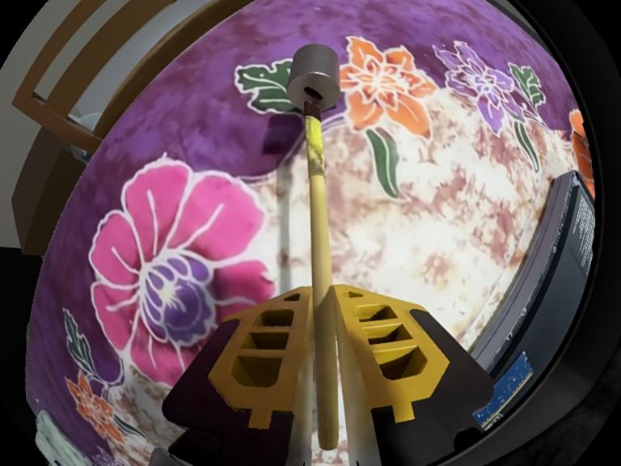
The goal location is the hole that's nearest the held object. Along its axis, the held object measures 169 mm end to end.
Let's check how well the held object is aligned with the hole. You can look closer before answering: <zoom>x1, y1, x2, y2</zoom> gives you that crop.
<zoom>250, 60, 360, 170</zoom>
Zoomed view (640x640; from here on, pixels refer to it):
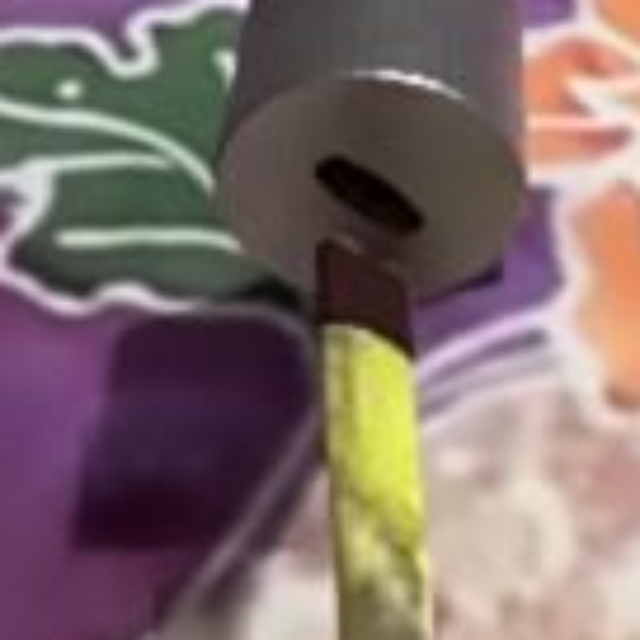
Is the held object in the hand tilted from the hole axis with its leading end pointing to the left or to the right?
Left
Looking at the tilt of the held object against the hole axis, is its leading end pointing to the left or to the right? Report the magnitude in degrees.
Left, 6°
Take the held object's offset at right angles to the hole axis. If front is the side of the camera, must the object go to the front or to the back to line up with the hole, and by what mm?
To the front, 6.0 mm.
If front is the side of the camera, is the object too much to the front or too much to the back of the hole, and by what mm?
Too much to the back, 6.0 mm.
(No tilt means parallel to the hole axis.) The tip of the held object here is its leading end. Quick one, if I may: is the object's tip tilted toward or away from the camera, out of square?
Toward
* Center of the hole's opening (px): x=369, y=196
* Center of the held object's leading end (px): x=361, y=258
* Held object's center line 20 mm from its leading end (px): x=373, y=447
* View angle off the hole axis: 40°
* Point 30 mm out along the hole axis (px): x=347, y=462
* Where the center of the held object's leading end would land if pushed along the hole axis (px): x=362, y=246
